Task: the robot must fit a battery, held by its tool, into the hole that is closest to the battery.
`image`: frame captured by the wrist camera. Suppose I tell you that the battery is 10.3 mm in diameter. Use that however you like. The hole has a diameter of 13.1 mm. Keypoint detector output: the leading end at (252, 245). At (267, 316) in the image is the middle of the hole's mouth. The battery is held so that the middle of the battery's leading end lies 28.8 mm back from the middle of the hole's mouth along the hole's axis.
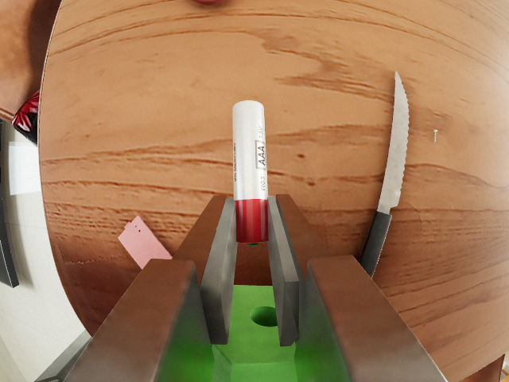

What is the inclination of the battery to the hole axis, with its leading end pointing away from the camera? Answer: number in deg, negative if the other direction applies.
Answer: -13
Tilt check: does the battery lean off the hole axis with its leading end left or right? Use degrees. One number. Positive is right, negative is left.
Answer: +8
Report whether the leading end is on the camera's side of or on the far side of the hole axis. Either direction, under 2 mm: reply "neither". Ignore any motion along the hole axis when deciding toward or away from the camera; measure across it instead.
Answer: camera's side
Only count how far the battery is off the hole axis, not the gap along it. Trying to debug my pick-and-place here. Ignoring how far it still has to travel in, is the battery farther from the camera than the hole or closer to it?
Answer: Closer
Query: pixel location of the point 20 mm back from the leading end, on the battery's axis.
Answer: (250, 179)
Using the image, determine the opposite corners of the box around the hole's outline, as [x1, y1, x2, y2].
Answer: [249, 306, 285, 326]
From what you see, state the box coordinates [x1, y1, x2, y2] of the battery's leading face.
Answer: [235, 243, 269, 247]
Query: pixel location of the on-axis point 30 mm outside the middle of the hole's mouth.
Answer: (278, 239)
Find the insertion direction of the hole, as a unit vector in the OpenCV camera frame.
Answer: [-0.10, 0.99, 0.10]
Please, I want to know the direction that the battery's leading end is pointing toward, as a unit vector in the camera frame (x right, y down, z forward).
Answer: [0.03, 0.99, -0.13]
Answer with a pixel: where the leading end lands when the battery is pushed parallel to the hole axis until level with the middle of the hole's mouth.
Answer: (244, 322)
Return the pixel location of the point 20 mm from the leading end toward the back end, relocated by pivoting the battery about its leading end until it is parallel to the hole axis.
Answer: (258, 178)
